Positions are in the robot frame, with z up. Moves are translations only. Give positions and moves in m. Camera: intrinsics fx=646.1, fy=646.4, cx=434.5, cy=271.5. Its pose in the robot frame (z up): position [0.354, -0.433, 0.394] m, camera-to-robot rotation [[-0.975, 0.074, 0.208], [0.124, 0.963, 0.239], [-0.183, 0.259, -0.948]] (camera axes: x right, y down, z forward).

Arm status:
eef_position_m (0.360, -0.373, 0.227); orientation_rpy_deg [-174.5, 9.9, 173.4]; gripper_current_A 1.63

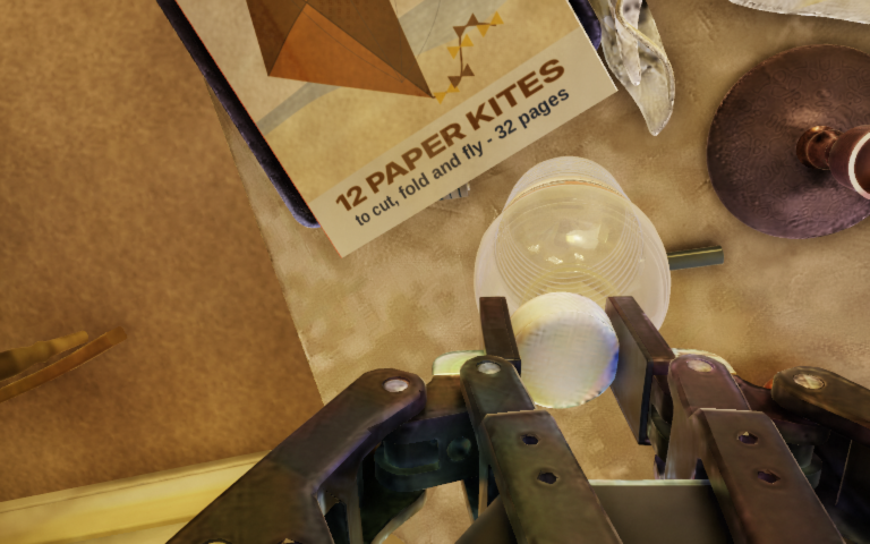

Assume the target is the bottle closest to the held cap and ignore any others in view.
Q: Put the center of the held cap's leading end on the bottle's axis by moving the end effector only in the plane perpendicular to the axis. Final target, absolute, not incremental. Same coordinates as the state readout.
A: (0.356, -0.374, 0.227)
